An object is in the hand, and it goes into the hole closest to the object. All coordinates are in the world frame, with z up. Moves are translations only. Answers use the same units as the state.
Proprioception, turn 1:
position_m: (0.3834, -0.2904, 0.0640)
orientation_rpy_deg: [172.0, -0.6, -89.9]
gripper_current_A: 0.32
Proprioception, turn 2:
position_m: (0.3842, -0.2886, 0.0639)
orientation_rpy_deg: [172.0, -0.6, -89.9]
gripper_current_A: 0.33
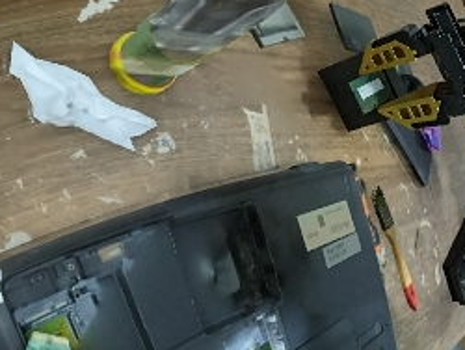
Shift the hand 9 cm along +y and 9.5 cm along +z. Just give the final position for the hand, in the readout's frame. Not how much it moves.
(0.3842, -0.1986, 0.1589)
